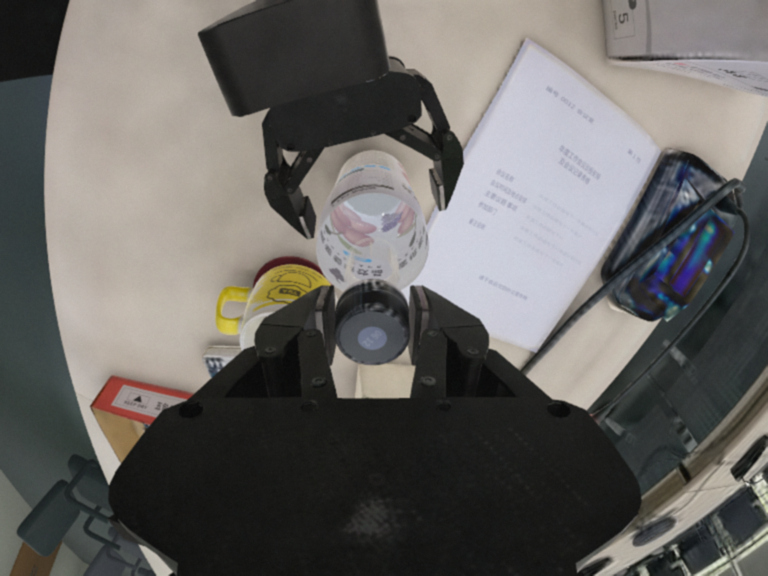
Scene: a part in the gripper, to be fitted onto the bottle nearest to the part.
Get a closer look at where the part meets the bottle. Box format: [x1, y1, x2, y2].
[300, 210, 440, 350]
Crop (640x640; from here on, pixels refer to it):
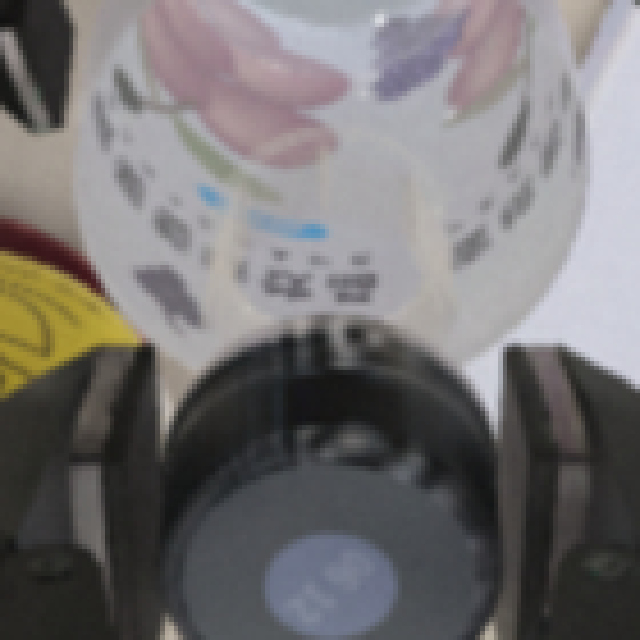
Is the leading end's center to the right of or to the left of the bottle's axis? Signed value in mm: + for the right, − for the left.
-0.1
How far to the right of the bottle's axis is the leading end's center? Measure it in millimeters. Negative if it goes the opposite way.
-0.1
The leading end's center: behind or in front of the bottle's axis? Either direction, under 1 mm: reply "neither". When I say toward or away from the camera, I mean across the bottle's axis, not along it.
Behind
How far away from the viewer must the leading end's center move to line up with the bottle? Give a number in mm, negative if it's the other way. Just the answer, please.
-5.1
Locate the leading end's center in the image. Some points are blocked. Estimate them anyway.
(329, 458)
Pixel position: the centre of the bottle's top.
(329, 322)
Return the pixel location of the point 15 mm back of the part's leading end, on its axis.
(329, 550)
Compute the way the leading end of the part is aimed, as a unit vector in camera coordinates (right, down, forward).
[-0.03, -0.49, 0.87]
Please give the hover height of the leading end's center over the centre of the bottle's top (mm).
17.5 mm
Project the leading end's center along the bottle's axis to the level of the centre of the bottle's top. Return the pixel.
(329, 365)
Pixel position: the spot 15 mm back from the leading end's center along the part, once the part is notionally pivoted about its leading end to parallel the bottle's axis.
(330, 552)
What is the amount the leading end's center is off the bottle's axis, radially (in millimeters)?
5.1 mm
